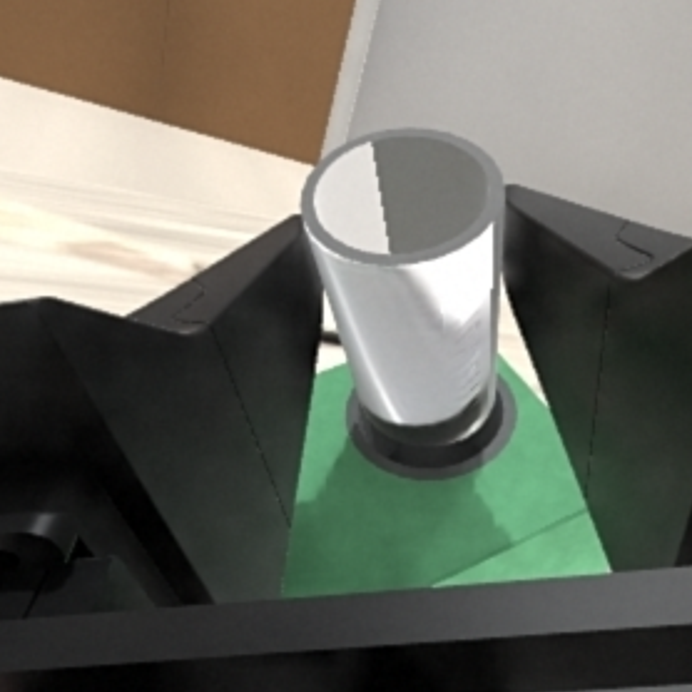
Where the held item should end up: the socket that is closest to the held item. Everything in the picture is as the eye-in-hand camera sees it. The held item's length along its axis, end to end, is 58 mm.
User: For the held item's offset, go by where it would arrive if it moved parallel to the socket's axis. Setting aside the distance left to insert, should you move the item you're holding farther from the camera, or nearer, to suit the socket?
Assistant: Farther

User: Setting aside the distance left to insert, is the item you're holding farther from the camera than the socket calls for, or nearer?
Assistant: Nearer

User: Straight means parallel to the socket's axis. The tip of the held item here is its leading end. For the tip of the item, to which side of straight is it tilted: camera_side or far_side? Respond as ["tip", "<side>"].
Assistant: ["tip", "far_side"]

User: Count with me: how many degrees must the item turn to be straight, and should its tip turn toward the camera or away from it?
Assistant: 11 degrees, toward the camera.
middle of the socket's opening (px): (428, 407)
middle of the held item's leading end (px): (425, 385)
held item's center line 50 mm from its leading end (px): (403, 226)
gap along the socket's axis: 11.4 mm
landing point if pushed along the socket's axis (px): (429, 416)
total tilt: 11°
